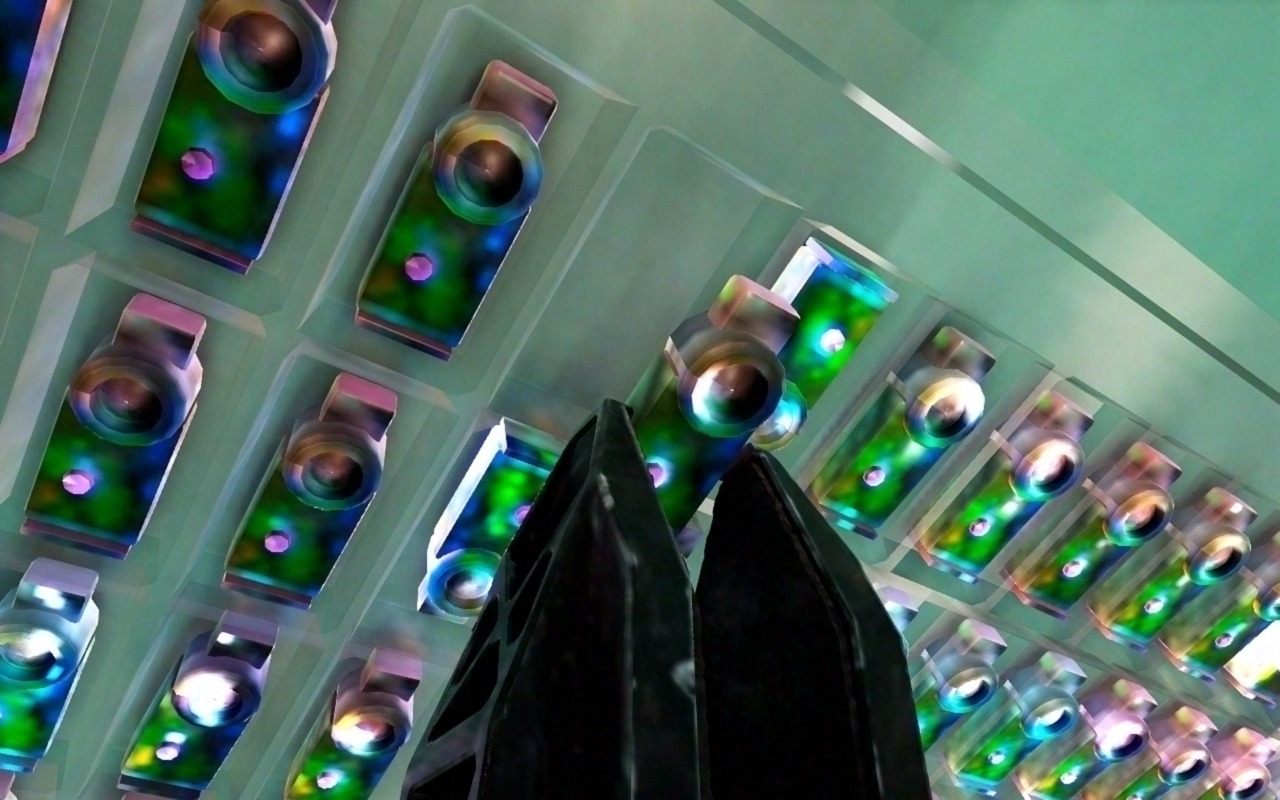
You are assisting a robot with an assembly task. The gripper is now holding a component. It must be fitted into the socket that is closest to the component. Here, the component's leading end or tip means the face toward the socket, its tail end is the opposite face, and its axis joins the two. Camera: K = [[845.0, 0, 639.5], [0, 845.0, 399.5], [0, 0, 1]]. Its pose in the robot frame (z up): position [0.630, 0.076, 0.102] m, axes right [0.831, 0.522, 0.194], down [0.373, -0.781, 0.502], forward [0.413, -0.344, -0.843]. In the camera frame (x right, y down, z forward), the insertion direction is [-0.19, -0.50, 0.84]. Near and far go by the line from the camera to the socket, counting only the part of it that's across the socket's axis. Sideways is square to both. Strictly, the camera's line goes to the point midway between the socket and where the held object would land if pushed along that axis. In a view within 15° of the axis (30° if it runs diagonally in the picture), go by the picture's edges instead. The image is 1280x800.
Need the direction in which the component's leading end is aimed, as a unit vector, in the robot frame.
[0.00, -0.01, -1.00]
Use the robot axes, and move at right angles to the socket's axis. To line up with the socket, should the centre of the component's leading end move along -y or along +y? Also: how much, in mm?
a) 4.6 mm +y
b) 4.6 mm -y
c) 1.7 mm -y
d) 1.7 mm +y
a
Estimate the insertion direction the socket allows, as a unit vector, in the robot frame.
[0.00, 0.00, -1.00]
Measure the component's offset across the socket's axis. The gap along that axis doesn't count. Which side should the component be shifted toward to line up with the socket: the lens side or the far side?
the lens side
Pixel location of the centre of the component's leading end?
[682, 400]
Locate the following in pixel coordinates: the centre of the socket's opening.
[641, 311]
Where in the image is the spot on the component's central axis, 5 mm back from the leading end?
[693, 422]
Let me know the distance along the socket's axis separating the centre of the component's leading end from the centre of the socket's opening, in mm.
10.0 mm
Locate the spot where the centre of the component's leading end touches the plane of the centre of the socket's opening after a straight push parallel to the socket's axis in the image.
[663, 361]
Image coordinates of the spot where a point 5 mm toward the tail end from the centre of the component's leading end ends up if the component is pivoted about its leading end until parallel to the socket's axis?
[692, 422]
